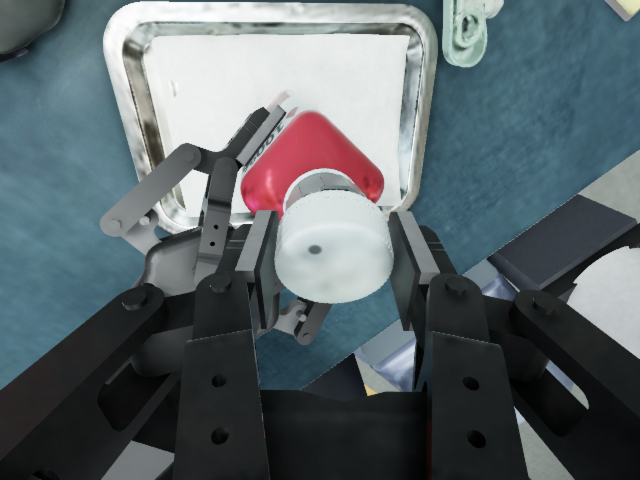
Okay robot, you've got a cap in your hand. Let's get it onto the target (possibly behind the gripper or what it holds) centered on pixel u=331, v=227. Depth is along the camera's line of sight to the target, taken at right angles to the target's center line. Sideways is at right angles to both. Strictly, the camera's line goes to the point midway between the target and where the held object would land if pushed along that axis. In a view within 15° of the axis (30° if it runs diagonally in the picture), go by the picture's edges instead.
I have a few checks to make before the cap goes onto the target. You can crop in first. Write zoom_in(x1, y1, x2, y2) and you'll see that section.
zoom_in(230, 140, 420, 330)
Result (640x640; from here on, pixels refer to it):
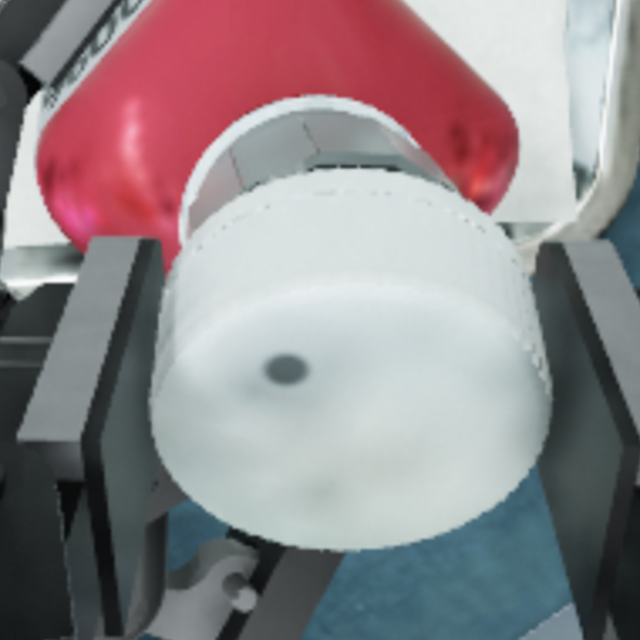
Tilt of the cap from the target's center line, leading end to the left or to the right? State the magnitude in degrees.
right, 13 degrees
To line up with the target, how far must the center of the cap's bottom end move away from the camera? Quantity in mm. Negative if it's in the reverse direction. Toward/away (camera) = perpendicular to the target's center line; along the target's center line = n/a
0.4
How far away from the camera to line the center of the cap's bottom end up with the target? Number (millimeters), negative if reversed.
0.4
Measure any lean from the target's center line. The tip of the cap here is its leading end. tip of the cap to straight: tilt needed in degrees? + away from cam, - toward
+11°
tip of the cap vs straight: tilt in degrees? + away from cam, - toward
-11°
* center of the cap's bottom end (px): (345, 317)
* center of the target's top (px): (342, 294)
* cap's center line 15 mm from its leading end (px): (350, 416)
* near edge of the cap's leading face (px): (276, 175)
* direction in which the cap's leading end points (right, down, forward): [0.00, -0.68, 0.73]
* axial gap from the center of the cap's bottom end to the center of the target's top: 6.0 mm
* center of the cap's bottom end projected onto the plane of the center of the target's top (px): (335, 293)
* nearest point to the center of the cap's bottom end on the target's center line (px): (352, 317)
